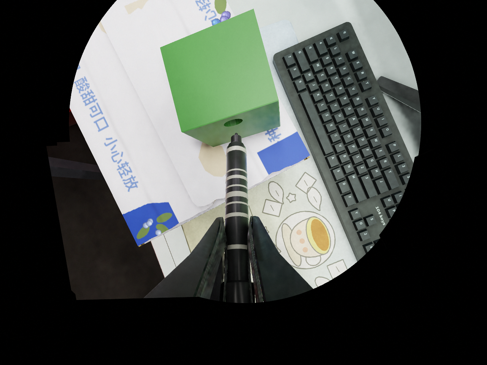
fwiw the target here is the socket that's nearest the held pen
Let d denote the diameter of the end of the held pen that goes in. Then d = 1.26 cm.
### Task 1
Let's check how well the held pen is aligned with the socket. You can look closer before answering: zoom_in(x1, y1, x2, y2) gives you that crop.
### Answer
zoom_in(170, 90, 280, 200)
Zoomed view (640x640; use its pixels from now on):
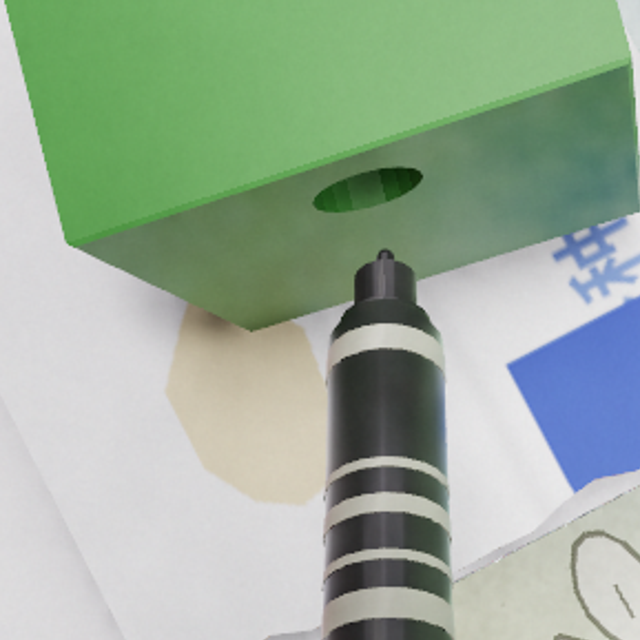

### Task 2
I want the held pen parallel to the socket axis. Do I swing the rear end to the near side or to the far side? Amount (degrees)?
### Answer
far side, 27°

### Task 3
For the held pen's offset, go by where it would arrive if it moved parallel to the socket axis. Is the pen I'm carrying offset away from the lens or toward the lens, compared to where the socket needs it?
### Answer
It's offset toward the lens.

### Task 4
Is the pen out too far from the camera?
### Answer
No

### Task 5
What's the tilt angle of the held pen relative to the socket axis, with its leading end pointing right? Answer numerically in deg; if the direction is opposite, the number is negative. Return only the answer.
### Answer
11

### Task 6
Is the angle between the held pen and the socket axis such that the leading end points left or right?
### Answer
right
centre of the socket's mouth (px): (367, 190)
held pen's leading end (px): (385, 251)
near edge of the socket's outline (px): (363, 172)
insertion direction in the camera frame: [-0.25, -0.97, 0.04]
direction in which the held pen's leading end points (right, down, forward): [-0.02, -0.88, 0.48]

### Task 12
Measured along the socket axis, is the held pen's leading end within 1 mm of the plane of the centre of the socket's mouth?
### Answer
no
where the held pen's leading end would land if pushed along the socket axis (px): (364, 172)
